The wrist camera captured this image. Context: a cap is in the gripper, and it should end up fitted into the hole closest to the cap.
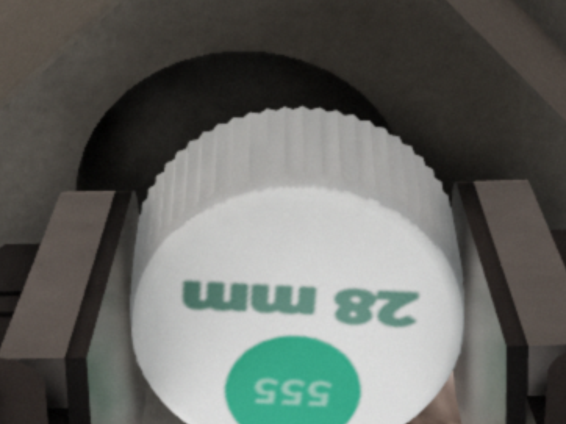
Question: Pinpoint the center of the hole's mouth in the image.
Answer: [243, 201]
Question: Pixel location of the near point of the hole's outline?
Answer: [238, 51]
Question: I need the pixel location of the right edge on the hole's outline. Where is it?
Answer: [409, 196]
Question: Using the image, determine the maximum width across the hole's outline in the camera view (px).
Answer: 333 px
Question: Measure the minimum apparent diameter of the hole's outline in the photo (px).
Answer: 285 px
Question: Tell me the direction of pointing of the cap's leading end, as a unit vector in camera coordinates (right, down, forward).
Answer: [-0.01, -0.43, 0.90]
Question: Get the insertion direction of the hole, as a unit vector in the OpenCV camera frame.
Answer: [-0.02, -0.43, 0.90]
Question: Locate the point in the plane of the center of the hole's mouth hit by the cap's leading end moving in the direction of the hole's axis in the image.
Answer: [295, 224]
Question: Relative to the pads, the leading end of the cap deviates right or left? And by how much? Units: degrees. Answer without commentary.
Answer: 0 deg
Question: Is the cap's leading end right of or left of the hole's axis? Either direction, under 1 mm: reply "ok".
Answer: right
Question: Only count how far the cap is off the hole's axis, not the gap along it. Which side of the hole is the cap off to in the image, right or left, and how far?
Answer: Right, 5.1 mm
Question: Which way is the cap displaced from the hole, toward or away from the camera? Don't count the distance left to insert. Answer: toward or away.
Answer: away
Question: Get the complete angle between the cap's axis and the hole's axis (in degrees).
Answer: 1 deg
